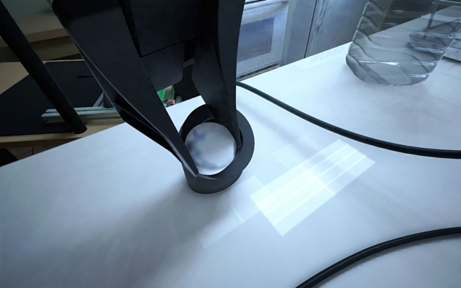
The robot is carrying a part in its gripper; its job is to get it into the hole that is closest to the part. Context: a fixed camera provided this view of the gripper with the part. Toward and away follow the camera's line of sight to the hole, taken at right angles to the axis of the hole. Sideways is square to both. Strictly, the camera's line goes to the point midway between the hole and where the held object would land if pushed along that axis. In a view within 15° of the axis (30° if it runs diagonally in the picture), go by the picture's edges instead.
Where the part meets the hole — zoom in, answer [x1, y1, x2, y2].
[120, 90, 280, 250]
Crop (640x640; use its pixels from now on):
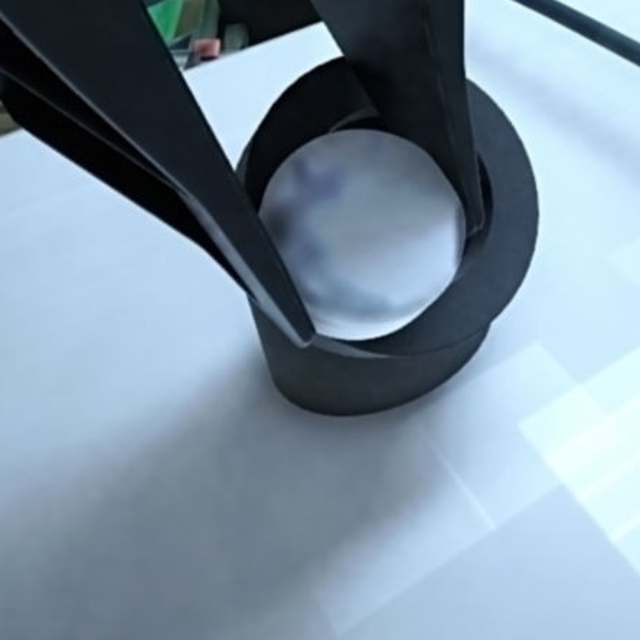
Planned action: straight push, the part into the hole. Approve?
No. Tilt the part's rear end 10° down in the image, pivoting on its leading end. Move the part 4.0 mm up in the image and 19.4 mm away from the camera. Then guide it straight in.
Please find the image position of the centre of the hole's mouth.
(402, 198)
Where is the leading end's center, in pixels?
(352, 246)
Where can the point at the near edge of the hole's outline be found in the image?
(317, 244)
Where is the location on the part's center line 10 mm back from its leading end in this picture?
(360, 232)
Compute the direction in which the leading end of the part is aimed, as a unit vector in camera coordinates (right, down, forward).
[-0.27, 0.32, 0.91]
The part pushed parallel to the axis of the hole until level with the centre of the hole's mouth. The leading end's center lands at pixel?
(341, 251)
